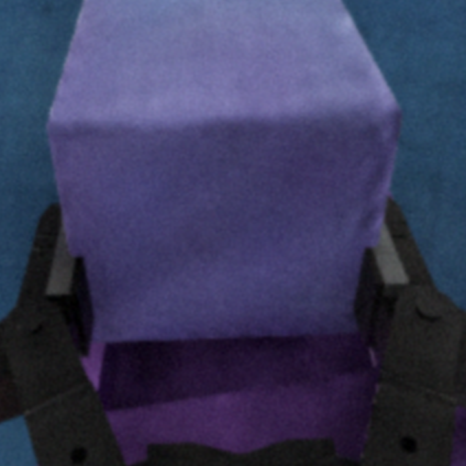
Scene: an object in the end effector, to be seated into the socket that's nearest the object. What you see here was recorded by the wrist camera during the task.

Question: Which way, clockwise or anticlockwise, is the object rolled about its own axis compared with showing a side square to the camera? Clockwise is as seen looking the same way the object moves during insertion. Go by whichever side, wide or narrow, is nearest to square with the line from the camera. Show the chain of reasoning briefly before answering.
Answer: Across its leading end, its midline runs from [99, 235] to [329, 228]
Square to the camera, that would run from [100, 231] to [330, 232]
So it's rolled about 3° anticlockwise
=> anticlockwise

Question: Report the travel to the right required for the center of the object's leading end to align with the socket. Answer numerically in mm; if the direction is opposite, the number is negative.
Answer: -1.4

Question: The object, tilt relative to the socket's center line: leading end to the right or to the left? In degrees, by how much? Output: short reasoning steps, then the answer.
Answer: Leading end at [214, 232]
50 mm back along its center line: [213, 96]
If it were straight, that would be at [166, 93]
The difference has a component of 42.2 px to the right
At about 3.8 px/mm, that's 42.2 / 3.8 = 11.1 mm
Its rear end leans asin(11.1 / 50) = 13° that way, so its leading end points to the left
=> left, 13 degrees

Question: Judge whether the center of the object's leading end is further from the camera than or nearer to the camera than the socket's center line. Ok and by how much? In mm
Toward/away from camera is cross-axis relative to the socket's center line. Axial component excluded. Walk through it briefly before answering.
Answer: Leading end at [214, 232], socket at [224, 276]
Gap along the axis ≈ 13.5 mm
Pushed straight in, it lands at [225, 264]
Its miss has a component of 12.0 px further from the camera
Scale that way ≈ 2.4 px/mm
Offset = 12.0 / 2.4 = 5.0 mm
=> further, 5.0 mm

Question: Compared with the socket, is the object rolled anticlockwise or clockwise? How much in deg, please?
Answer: anticlockwise, 1 degree

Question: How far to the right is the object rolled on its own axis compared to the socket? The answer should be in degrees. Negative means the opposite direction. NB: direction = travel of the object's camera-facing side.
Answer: +1

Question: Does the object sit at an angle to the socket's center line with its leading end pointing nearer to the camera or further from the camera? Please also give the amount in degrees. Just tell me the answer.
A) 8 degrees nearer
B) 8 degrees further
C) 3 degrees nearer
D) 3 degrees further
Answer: B

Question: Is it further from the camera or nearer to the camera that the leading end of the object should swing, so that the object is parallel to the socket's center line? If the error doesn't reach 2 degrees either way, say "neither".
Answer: nearer

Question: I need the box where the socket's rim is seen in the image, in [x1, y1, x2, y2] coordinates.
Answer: [93, 176, 377, 414]
